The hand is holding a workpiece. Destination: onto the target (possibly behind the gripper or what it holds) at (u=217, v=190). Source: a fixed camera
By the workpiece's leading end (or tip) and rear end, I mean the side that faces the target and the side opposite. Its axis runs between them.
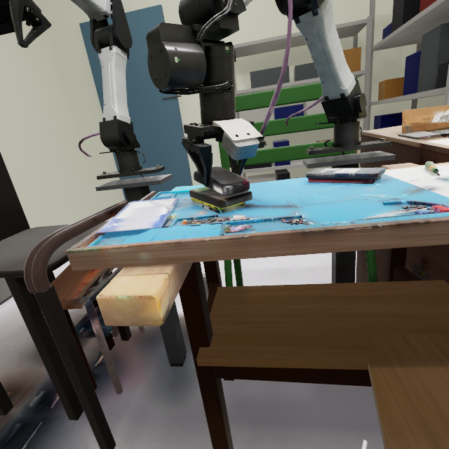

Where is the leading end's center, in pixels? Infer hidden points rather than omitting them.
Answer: (220, 183)
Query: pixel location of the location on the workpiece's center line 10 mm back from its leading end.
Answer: (219, 178)
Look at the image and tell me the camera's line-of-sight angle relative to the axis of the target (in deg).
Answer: 78.0
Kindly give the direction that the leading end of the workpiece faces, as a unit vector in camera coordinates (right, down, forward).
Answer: [0.03, 0.89, 0.46]
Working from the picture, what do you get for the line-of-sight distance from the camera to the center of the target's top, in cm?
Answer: 50.0 cm
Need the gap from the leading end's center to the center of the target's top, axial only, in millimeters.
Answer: 10.7
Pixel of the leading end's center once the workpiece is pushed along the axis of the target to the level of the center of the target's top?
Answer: (220, 189)
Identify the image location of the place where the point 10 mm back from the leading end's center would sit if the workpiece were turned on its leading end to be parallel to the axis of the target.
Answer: (219, 178)
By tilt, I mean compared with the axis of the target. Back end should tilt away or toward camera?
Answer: away
